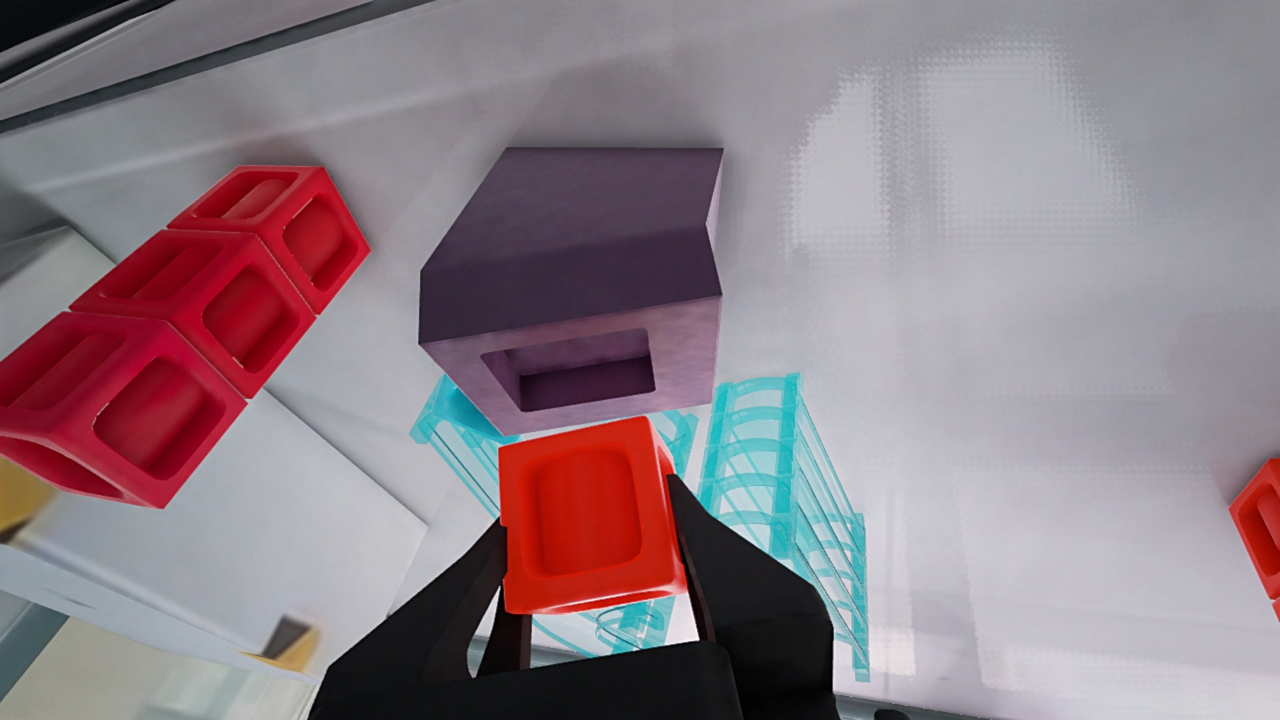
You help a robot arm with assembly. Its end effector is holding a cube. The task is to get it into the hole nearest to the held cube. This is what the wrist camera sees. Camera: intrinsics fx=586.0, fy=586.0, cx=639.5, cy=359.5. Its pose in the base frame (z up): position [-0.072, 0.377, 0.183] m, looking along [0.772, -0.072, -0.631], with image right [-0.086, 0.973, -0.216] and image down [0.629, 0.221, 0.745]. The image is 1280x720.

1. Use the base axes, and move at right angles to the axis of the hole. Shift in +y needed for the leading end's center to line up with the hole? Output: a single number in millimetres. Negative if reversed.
-2.0

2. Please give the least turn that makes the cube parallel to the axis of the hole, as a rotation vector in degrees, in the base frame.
[1, 0, 0]

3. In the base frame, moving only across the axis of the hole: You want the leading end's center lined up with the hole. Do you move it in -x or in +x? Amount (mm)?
-x, 2.2 mm

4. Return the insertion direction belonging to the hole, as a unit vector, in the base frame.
[-0.21, -0.36, -0.91]

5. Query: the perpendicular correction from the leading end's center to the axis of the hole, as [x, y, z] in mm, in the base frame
[-2.2, -2.0, 1.3]

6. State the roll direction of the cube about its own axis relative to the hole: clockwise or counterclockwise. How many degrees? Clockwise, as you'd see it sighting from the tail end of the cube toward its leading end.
Counterclockwise, 7°

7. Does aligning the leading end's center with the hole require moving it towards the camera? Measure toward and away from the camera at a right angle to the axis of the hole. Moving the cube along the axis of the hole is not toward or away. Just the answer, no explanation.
Yes

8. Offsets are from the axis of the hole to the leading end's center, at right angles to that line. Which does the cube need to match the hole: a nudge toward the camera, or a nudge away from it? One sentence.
It needs a nudge toward the camera.

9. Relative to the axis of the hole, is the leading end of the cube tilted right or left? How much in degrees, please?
Left, 1°

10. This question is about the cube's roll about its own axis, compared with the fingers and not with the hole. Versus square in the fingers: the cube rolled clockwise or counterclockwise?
Counterclockwise

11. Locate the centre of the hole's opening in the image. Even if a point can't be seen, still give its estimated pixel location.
(577, 375)

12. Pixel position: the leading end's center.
(591, 449)

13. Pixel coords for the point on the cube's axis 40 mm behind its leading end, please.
(608, 585)

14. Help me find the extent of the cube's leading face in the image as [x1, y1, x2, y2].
[494, 411, 672, 479]

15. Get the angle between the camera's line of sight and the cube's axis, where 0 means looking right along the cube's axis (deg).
72°

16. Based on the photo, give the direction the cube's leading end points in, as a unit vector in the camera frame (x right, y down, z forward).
[-0.15, -0.89, 0.43]

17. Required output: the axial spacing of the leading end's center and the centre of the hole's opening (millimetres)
24.7 mm

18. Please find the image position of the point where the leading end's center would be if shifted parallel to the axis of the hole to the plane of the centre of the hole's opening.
(584, 377)

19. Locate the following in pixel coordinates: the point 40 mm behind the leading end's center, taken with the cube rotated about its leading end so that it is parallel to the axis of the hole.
(606, 586)
